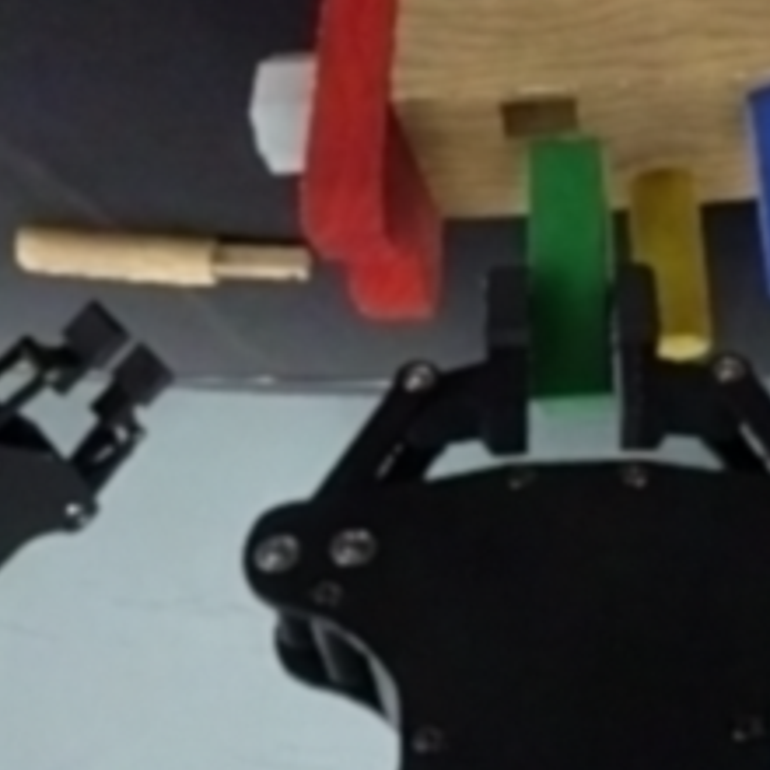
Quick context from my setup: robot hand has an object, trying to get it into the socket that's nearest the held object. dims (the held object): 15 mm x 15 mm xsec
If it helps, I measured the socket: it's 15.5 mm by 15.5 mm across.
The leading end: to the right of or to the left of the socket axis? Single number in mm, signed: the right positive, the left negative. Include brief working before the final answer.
Leading end at (568, 153), socket at (540, 120)
Gap along the axis ≈ 4.3 mm
Pushed straight in, it lands at (568, 135)
Its miss has a component of 27.0 px to the right
Scale that way ≈ 4.83 px/mm
Offset = 27.0 / 4.83 = 5.6 mm
=> 5.6

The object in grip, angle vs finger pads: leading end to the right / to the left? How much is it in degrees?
0°

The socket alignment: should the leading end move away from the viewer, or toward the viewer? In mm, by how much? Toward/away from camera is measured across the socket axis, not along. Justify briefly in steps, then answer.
Leading end at (568, 153), socket at (540, 120)
Gap along the axis ≈ 4.3 mm
Pushed straight in, it lands at (568, 135)
Its miss has a component of 15.8 px away from the viewer
Scale that way ≈ 2.34 px/mm
Offset = 15.8 / 2.34 = 6.8 mm
=> toward, 6.8 mm

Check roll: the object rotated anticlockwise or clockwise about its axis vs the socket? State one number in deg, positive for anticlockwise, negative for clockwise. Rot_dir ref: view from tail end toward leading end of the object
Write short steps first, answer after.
Across its leading end, its midline runs from (533, 157) to (604, 149)
Matched to the socket, that would run from (532, 155) to (604, 151)
So it's rolled about 4° anticlockwise
=> 4

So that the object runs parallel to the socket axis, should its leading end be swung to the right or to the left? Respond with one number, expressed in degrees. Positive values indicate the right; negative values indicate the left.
0

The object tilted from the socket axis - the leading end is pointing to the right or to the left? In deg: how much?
0°
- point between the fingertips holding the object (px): (570, 303)
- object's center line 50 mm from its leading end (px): (576, 387)
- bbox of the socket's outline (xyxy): [497, 98, 581, 140]
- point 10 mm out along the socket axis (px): (541, 163)
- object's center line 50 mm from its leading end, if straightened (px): (575, 386)
